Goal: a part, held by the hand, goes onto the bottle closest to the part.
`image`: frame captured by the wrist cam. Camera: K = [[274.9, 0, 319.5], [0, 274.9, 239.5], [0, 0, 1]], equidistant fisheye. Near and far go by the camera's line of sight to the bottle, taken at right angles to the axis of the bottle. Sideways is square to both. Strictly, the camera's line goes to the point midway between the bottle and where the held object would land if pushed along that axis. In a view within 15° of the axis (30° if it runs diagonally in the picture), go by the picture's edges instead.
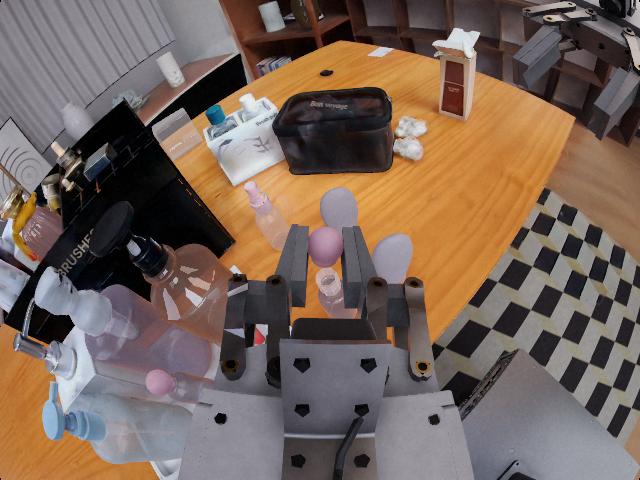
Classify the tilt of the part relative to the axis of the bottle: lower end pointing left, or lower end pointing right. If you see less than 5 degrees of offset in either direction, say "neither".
Left

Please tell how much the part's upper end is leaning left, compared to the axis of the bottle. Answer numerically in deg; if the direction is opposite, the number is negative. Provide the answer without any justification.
-16

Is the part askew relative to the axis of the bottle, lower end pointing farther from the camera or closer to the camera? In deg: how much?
Closer, 3 degrees

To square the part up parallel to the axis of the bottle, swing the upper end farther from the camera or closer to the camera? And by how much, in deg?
Closer, 3 degrees

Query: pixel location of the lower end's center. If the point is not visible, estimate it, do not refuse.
(324,257)

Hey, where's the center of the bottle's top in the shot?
(325,276)

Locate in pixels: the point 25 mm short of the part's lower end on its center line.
(325,233)

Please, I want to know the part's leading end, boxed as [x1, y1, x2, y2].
[311, 247, 337, 268]

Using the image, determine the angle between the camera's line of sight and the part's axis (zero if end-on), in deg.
38 degrees

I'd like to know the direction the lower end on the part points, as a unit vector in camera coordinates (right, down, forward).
[-0.03, 0.66, 0.75]

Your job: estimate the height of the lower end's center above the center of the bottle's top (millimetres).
29 mm

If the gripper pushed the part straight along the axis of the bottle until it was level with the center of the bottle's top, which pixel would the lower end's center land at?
(332,274)

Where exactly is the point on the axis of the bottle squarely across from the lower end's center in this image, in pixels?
(317,259)
